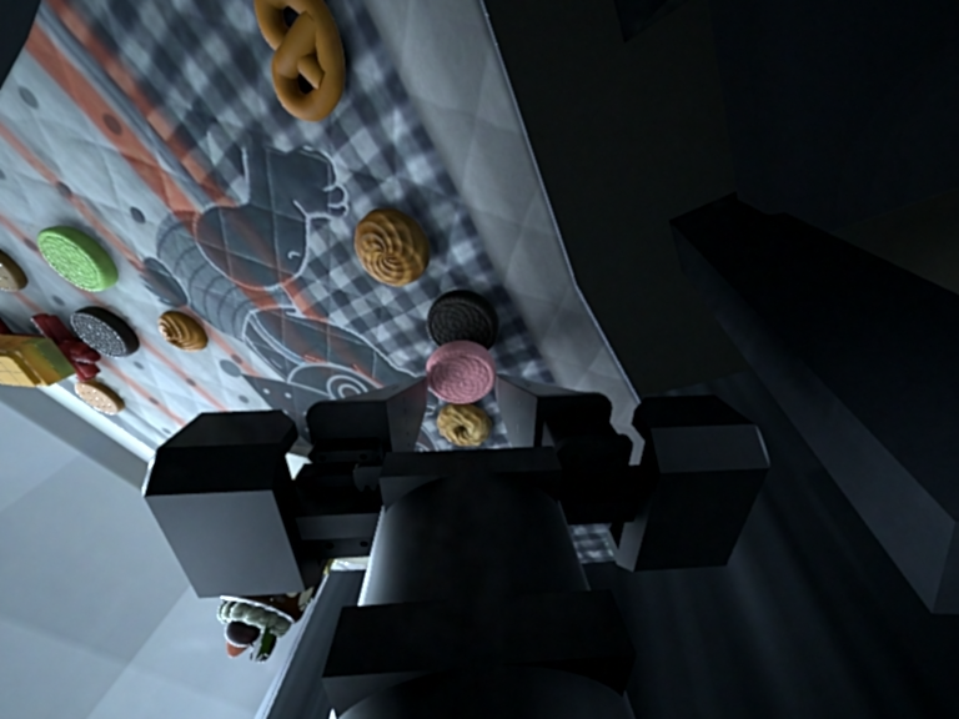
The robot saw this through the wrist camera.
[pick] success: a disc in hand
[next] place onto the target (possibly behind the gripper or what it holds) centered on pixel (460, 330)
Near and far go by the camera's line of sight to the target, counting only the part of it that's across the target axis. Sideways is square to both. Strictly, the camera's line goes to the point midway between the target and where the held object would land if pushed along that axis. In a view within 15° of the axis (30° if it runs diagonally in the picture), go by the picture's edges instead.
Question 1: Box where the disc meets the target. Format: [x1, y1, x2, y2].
[350, 270, 550, 470]
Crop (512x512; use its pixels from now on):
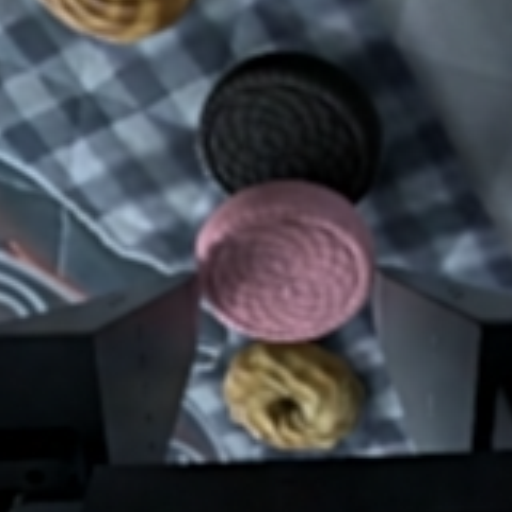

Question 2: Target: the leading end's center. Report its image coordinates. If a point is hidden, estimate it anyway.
[286, 250]

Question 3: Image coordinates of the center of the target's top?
[284, 154]

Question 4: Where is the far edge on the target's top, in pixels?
[257, 221]

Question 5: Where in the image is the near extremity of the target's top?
[314, 78]

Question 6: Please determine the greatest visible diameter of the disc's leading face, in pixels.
173 px

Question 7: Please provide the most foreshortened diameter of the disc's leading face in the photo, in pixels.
134 px

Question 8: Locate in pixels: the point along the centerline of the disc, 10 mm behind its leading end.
[286, 279]

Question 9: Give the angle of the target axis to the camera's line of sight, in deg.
34°

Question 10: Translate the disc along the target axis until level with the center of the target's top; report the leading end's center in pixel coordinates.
[293, 230]

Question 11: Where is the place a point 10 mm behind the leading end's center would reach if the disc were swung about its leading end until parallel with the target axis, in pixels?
[275, 278]

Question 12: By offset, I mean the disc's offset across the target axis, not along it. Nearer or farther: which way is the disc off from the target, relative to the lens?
Farther
